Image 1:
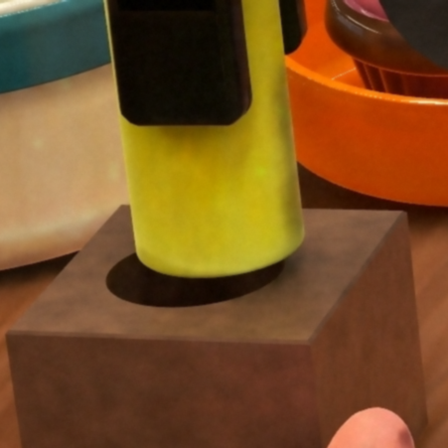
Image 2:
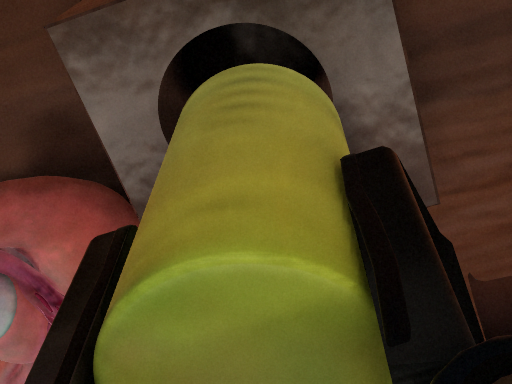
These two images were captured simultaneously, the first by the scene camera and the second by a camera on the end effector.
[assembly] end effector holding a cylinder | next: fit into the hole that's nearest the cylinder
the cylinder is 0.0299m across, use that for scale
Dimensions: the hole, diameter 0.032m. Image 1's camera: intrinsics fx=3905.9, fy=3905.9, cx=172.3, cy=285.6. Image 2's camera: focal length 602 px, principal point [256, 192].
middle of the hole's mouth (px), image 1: [195, 271]
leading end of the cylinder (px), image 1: [220, 245]
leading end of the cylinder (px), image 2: [259, 144]
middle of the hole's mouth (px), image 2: [245, 111]
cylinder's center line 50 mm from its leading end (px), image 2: [252, 331]
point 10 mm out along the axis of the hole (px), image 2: [243, 132]
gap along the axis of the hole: 5 mm
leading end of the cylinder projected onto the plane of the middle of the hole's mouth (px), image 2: [259, 134]
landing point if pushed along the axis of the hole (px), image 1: [223, 269]
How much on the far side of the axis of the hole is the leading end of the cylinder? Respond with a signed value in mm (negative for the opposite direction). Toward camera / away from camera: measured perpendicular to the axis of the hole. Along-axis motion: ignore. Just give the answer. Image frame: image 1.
-1
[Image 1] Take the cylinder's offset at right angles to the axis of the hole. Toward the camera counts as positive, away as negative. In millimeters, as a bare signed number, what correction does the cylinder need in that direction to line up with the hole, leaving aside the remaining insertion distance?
-1
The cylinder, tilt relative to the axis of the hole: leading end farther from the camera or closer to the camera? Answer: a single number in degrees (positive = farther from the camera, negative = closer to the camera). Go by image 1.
0
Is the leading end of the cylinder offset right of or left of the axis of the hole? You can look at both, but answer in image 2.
right
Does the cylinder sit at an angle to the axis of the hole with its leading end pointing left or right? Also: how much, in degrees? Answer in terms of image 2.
0°
